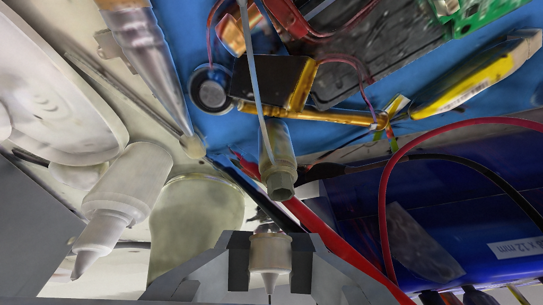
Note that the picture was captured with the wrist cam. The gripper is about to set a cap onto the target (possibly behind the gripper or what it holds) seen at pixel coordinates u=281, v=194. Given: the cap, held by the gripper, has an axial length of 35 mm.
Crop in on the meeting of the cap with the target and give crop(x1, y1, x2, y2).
crop(190, 145, 350, 305)
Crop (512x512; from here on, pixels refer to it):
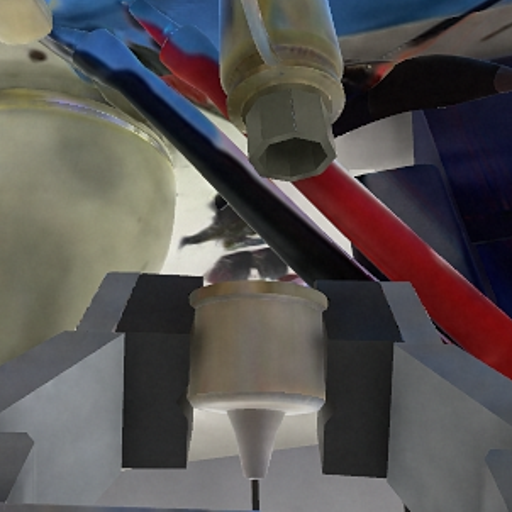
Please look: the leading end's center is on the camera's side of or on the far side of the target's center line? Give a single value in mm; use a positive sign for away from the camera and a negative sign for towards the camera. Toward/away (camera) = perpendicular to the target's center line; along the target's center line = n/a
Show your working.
Leading end at (258, 300), target at (292, 158)
Gap along the axis ≈ 17.1 mm
Pushed straight on, it lands at (251, 191)
Its miss has a component of 29.4 px away from the camera
Scale that way ≈ 3.38 px/mm
Offset = 29.4 / 3.38 = 8.7 mm
=> 8.7
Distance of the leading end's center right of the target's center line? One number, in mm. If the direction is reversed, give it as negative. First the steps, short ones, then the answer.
Leading end at (258, 300), target at (292, 158)
Gap along the axis ≈ 17.1 mm
Pushed straight on, it lands at (251, 191)
Its miss has a component of 44.4 px left
Scale that way ≈ 6.24 px/mm
Offset = 44.4 / 6.24 = 7.1 mm
=> -7.1
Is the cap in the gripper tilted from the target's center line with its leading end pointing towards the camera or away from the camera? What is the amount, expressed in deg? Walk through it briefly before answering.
If it were straight, the cap would be seen about 70° from end-on
It's seen about 76° from end-on
Its rear end leans 76 - 70 = 6° away from the camera, so its leading end points towards the camera
=> Towards, 6 degrees
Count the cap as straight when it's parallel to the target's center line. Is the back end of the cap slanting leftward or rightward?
It slants leftward.
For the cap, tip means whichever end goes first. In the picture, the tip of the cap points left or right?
right
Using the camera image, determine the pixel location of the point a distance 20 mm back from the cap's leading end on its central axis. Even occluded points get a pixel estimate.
(254, 486)
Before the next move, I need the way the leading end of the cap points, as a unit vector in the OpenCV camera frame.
[0.02, -0.75, 0.66]
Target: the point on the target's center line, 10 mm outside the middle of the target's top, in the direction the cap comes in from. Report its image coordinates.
(300, 219)
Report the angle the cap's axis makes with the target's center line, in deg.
8 degrees
